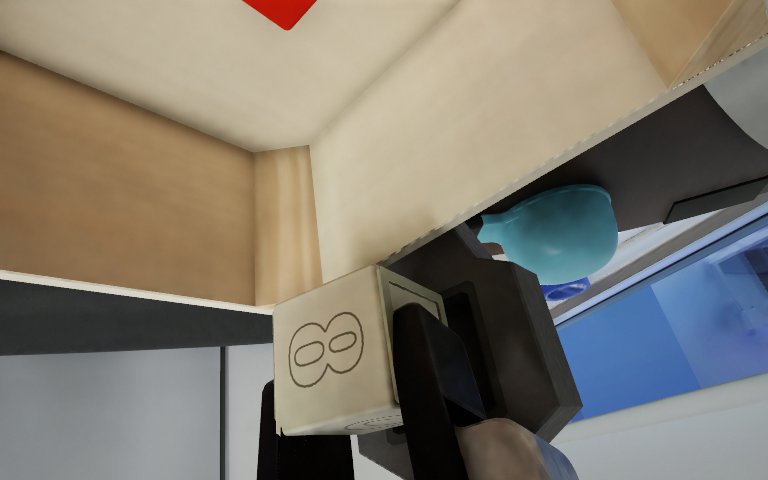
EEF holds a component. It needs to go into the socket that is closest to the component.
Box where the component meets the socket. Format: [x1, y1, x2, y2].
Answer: [210, 170, 520, 480]
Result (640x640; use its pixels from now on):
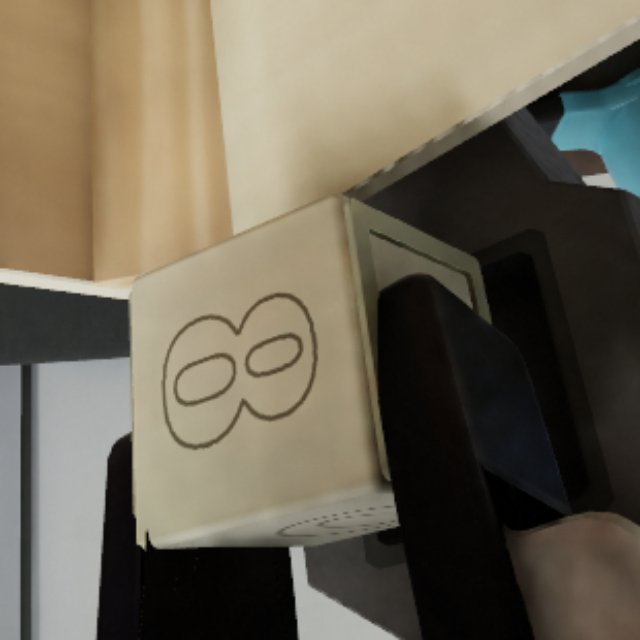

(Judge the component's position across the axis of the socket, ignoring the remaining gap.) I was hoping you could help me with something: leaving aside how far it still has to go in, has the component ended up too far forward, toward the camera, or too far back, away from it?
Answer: forward

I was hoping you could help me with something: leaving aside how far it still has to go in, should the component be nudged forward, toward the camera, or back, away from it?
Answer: back
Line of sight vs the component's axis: 32°
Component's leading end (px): (394, 400)
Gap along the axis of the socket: 15.3 mm
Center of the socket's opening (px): (453, 399)

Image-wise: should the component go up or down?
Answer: Up

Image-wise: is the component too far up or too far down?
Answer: Too far down

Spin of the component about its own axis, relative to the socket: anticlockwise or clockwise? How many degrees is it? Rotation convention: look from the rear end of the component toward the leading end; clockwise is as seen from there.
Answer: 0°

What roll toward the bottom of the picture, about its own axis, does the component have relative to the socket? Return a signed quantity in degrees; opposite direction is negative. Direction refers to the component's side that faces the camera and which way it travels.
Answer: 0
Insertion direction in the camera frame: [0.65, 0.27, 0.71]
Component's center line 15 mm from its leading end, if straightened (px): (310, 391)
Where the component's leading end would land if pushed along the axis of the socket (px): (465, 408)
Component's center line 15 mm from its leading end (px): (324, 385)

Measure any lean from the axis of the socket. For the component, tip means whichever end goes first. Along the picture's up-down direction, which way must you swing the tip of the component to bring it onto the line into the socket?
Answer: Upward

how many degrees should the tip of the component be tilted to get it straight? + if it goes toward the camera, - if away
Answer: +7°

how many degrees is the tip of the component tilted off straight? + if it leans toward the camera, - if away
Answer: -7°

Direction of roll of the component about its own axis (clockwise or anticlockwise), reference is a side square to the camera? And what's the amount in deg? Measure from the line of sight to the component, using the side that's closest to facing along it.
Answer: 25° anticlockwise
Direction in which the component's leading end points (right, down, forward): [0.54, 0.33, 0.77]

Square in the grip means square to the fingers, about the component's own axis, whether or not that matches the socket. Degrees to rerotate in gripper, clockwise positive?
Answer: -10°

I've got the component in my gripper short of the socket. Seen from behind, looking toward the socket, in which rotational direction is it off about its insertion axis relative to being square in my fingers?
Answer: Clockwise
